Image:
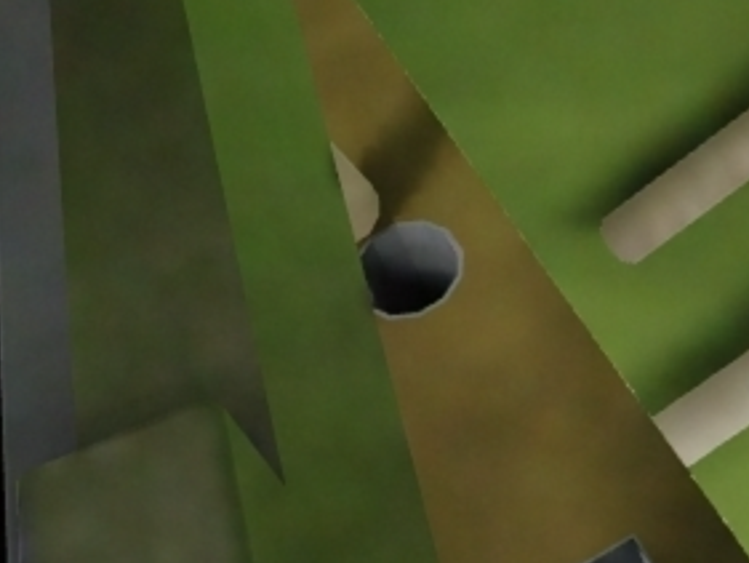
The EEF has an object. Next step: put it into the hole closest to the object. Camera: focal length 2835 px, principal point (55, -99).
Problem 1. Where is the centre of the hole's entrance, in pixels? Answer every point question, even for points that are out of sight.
(406, 269)

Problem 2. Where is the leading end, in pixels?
(346, 215)

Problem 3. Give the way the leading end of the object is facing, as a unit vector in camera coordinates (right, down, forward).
[0.44, 0.46, 0.77]

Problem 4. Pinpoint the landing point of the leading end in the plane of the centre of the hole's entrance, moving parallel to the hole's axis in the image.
(350, 222)

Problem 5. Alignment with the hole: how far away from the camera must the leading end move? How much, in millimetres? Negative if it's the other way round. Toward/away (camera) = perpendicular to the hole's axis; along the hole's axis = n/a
-4.5

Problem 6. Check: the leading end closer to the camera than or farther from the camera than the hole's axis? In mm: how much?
4.5 mm farther

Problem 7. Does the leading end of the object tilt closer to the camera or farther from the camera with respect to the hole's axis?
farther

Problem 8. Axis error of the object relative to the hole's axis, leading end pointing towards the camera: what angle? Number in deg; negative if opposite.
-9

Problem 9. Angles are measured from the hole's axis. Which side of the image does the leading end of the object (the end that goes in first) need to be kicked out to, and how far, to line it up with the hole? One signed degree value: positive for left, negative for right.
9°

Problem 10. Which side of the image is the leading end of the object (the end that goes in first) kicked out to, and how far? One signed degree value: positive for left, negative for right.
-9°
